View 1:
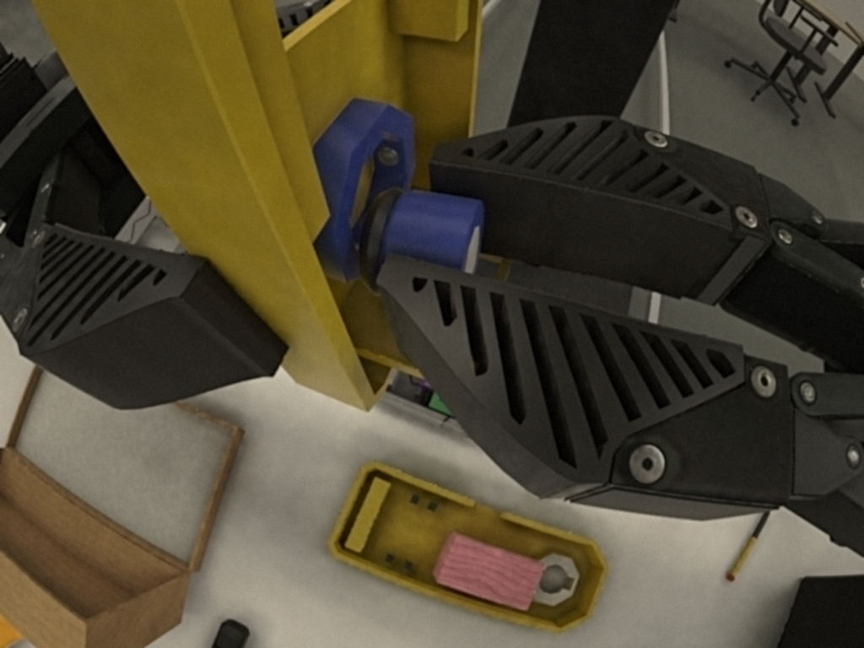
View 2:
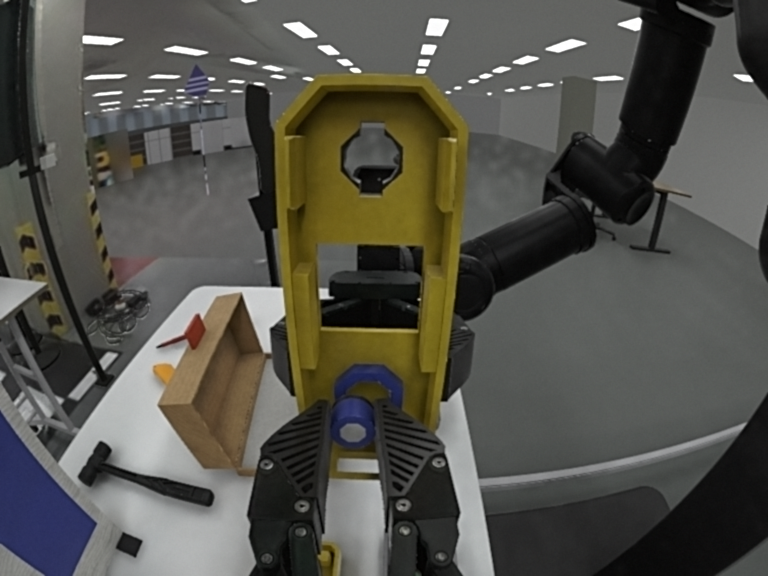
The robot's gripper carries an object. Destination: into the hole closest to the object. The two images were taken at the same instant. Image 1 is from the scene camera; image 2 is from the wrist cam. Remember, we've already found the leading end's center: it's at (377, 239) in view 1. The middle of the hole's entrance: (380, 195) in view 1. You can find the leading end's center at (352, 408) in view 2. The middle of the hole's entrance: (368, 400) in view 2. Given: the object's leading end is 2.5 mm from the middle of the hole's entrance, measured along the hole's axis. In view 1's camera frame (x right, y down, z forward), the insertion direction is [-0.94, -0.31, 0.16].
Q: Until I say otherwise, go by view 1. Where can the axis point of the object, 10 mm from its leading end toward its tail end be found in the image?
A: (424, 248)
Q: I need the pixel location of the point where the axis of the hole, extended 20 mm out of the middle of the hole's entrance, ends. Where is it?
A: (474, 220)
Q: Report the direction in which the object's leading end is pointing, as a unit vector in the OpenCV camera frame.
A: [-0.96, -0.22, 0.19]
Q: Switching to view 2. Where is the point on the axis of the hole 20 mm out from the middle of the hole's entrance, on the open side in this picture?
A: (367, 426)
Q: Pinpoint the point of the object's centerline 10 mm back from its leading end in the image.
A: (352, 420)
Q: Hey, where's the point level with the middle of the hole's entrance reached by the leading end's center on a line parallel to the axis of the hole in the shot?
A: (352, 405)
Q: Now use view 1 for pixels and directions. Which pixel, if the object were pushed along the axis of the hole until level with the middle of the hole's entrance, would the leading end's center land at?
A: (366, 236)
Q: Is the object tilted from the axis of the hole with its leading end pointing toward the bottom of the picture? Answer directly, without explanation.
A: yes
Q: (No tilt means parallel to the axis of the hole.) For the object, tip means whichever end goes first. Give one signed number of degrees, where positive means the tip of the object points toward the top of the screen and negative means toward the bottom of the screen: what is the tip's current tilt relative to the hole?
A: -6
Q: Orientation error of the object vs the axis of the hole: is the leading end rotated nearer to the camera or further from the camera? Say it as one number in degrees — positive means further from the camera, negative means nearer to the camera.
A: 1
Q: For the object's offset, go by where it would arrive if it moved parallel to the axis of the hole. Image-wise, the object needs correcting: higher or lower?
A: Higher
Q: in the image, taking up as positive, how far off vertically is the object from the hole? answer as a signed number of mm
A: -8.9 mm
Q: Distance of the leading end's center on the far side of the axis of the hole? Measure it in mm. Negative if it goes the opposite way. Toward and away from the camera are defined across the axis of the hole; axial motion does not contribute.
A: -1.6
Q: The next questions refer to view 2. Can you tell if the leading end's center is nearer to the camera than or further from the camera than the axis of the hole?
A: further
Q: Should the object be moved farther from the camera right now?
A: No
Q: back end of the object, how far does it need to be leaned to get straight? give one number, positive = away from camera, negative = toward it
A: +4°
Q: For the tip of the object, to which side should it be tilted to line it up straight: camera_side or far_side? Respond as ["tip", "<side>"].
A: ["tip", "camera_side"]
